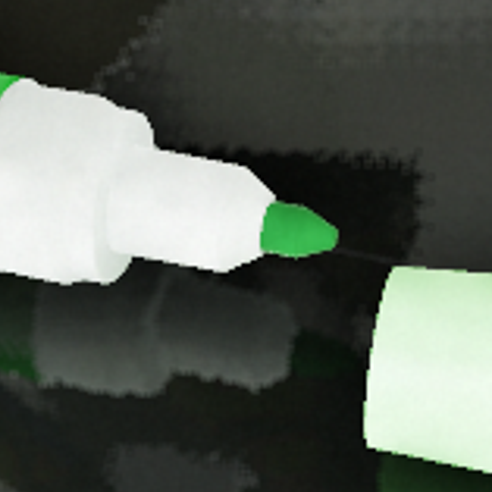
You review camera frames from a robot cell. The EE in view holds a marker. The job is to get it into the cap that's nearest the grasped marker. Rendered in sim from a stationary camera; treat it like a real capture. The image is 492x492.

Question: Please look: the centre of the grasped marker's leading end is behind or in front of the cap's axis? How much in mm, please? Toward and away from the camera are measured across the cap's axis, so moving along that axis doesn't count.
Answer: 1.1 mm behind
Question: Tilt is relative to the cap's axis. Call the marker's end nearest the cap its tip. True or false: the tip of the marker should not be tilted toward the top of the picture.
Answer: False
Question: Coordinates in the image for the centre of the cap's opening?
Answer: [382, 356]
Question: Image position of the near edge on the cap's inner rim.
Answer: [371, 358]
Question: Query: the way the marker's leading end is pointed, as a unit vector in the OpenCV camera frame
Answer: [0.91, 0.21, -0.36]
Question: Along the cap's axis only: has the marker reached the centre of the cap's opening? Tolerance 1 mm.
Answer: no
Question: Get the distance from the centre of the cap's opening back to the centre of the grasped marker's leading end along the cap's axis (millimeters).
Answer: 5.4
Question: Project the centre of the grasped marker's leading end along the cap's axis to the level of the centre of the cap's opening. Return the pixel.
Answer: [400, 246]
